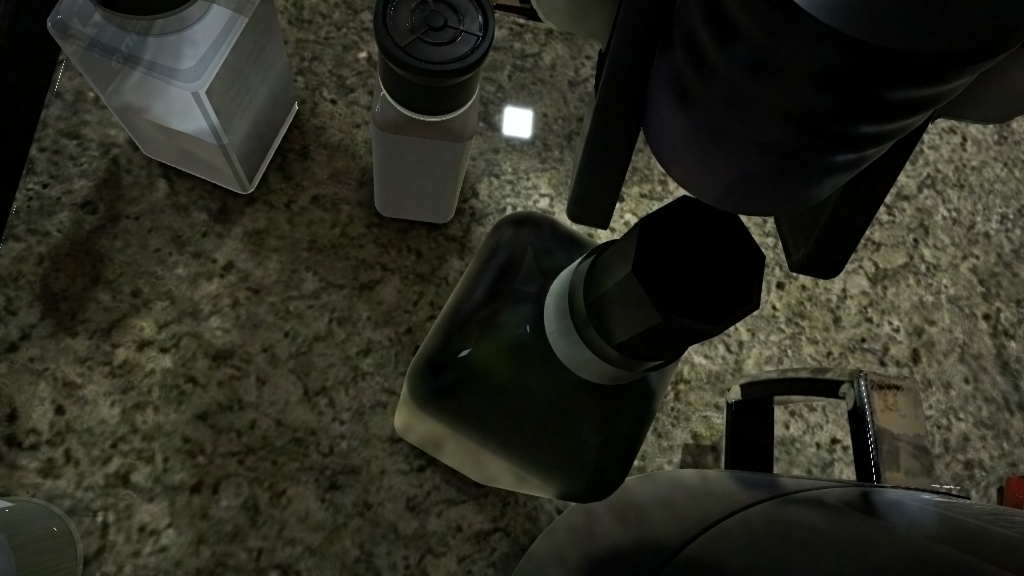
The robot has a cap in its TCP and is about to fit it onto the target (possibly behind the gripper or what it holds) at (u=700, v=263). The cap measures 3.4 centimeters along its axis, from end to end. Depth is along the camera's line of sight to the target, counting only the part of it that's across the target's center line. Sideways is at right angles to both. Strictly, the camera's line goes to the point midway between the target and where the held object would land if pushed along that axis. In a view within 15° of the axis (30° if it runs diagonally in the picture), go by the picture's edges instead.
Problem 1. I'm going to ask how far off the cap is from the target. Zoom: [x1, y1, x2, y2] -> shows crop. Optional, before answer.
[450, 0, 990, 540]
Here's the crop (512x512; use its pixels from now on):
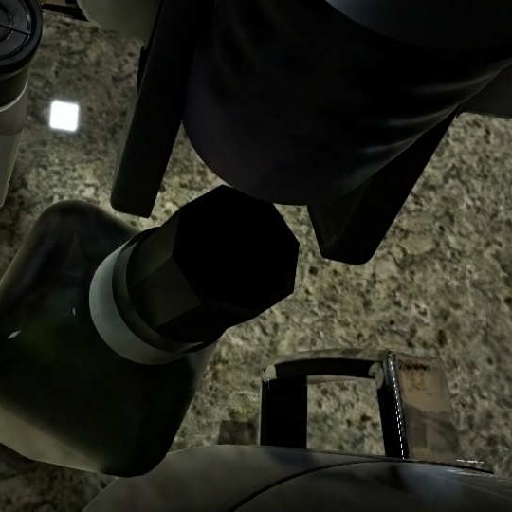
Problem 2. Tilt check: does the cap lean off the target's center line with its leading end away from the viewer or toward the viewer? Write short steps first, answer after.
If it were straight, the cap would be seen about 43° from end-on
It's seen about 37° from end-on
Its rear end leans 43 - 37 = 6° toward the viewer, so its leading end points away from the viewer
Final answer: away
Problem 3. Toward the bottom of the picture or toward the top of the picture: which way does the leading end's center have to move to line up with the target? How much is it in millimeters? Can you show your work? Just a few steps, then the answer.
Leading end at (284, 107), target at (237, 249)
Gap along the axis ≈ 27.0 mm
Pushed straight on, it lands at (207, 181)
Its miss has a component of 72.9 px toward the top of the picture
Scale that way ≈ 5.39 px/mm
Offset = 72.9 / 5.39 = 13.5 mm
Final answer: down, 13.5 mm
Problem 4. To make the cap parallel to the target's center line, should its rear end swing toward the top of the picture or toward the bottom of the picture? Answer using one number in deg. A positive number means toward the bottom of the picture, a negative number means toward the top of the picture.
6
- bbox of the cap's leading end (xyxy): [179, 18, 389, 205]
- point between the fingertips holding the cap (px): (231, 207)
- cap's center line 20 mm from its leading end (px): (351, 15)
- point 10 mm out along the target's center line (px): (265, 232)
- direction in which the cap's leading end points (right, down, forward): [-0.03, 0.27, 0.96]
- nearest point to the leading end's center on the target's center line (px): (326, 193)
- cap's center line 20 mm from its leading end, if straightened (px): (377, 18)
